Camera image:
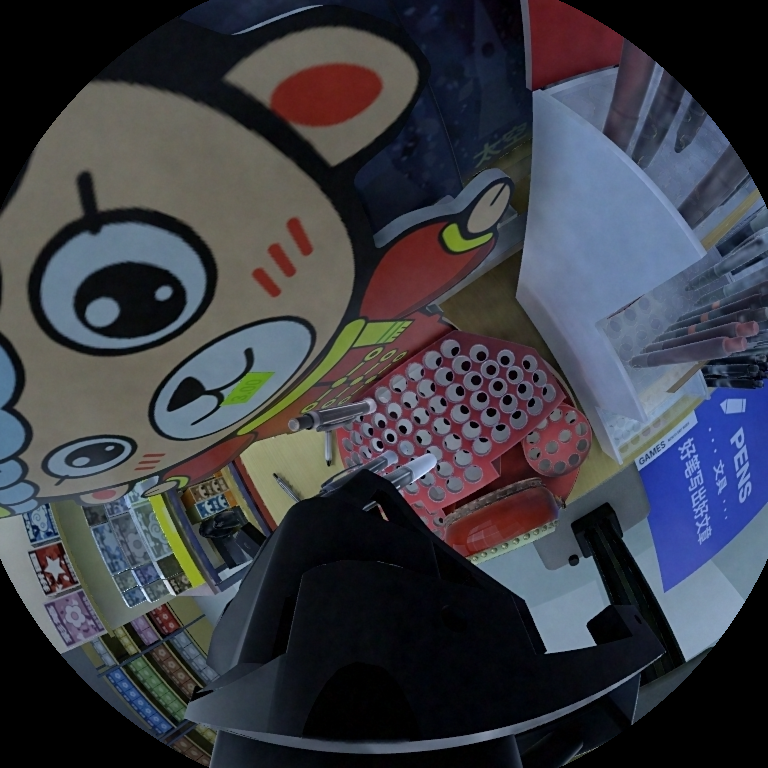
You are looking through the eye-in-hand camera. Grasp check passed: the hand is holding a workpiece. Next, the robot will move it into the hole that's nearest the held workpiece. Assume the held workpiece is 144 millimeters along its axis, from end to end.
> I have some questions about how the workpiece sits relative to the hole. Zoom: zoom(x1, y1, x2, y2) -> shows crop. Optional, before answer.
zoom(380, 420, 480, 520)
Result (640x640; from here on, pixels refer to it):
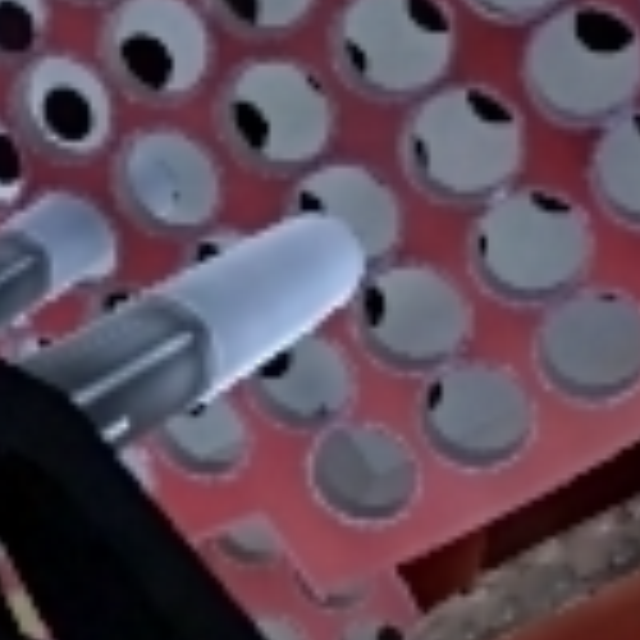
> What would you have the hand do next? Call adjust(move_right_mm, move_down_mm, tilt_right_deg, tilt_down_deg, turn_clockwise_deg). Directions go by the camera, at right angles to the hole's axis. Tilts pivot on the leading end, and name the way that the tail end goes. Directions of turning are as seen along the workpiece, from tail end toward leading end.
adjust(-3.1, 0.5, 5, 6, 0)
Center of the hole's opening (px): (343, 217)
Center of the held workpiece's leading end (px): (352, 238)
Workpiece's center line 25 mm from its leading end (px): (281, 282)
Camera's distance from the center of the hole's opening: 21.8 cm
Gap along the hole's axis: 9 mm
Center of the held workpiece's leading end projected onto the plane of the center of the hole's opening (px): (369, 216)
